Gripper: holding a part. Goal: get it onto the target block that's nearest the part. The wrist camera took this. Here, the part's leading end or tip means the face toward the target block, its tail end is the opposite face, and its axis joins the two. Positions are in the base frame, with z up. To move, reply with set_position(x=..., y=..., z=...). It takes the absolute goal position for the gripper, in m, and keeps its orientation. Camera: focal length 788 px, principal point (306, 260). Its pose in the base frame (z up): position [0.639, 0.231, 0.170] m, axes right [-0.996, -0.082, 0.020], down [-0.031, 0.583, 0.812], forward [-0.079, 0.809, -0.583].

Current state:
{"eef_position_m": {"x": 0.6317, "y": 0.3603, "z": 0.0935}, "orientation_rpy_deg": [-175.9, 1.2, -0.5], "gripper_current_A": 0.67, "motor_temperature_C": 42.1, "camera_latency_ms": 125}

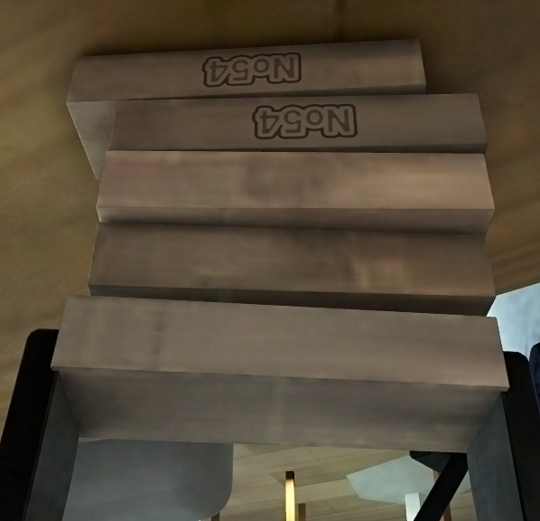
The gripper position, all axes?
{"x": 0.6317, "y": 0.3603, "z": 0.0935}
